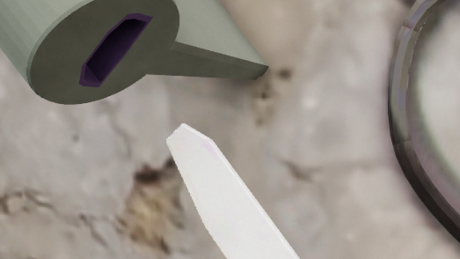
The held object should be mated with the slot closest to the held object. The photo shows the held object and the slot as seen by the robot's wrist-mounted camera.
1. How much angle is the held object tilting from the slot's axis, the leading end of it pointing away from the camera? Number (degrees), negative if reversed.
-1
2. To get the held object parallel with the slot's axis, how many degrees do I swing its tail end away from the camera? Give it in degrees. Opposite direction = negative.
-1
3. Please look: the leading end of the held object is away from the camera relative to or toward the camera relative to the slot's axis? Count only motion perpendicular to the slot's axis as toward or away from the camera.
away
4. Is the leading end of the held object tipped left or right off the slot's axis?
right
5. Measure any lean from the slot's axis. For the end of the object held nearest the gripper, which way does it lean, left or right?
left
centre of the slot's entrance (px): [111, 51]
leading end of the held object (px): [174, 131]
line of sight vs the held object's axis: 71 deg
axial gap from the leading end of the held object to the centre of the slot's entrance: 18 mm
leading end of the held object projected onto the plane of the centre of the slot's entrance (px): [129, 72]
